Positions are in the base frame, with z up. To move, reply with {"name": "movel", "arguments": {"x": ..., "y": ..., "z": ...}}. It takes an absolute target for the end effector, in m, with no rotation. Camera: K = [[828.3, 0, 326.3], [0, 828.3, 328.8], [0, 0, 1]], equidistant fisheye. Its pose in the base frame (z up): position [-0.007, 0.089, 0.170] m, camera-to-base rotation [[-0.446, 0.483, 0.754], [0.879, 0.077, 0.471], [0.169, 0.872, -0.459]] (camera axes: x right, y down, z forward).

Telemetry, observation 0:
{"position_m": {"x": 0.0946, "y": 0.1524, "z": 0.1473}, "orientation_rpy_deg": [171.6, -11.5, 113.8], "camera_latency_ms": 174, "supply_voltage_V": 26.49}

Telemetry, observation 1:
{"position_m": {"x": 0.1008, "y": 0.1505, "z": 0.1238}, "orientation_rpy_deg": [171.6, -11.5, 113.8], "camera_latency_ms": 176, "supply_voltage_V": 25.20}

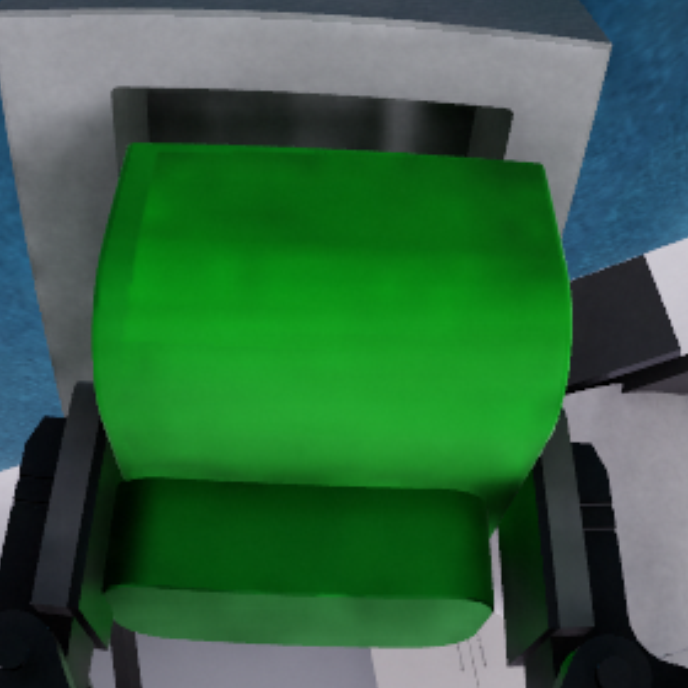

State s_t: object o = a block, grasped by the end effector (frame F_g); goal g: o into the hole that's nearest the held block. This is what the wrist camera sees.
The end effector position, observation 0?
{"x": 0.0946, "y": 0.1524, "z": 0.1473}
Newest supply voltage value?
25.20 V
